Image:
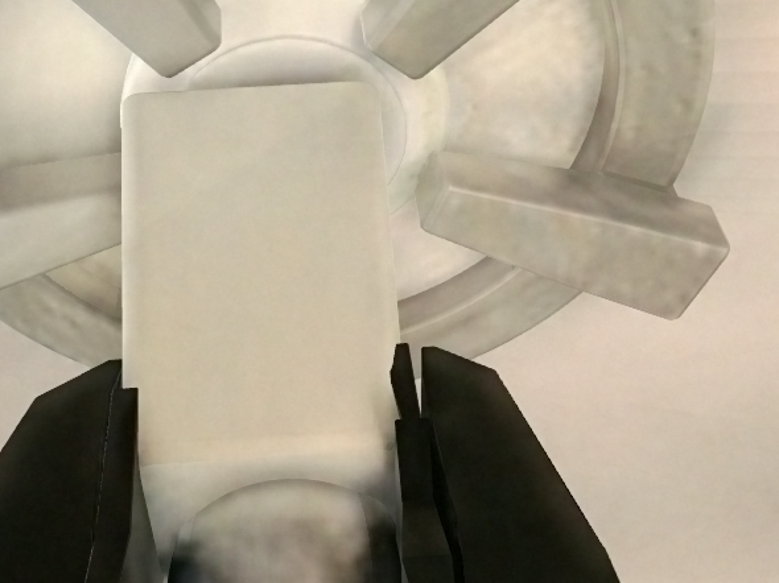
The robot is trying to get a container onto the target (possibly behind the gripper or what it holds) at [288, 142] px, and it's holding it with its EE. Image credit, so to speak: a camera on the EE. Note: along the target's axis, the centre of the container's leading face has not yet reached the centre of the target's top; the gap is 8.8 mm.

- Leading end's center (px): (256, 179)
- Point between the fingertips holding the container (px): (267, 432)
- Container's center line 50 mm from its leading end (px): (270, 478)
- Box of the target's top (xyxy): [168, 39, 408, 232]
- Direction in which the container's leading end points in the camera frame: [-0.07, -0.69, 0.72]
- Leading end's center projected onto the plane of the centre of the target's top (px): (255, 142)
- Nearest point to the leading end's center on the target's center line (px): (290, 179)
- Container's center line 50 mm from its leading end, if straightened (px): (263, 458)
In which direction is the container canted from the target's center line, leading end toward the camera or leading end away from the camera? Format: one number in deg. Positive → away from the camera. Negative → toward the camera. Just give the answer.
-4
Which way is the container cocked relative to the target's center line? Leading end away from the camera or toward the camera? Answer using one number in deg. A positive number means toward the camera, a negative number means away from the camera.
+4
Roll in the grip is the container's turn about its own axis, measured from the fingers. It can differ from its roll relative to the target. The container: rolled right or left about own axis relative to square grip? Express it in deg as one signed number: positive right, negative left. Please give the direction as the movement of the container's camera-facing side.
+1
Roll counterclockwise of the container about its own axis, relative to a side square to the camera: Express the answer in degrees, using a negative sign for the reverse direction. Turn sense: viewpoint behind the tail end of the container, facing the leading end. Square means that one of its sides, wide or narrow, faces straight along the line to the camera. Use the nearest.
+1
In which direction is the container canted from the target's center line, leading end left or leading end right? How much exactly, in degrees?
Left, 1°
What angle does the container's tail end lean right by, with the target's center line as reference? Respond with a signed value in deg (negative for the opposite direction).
+1
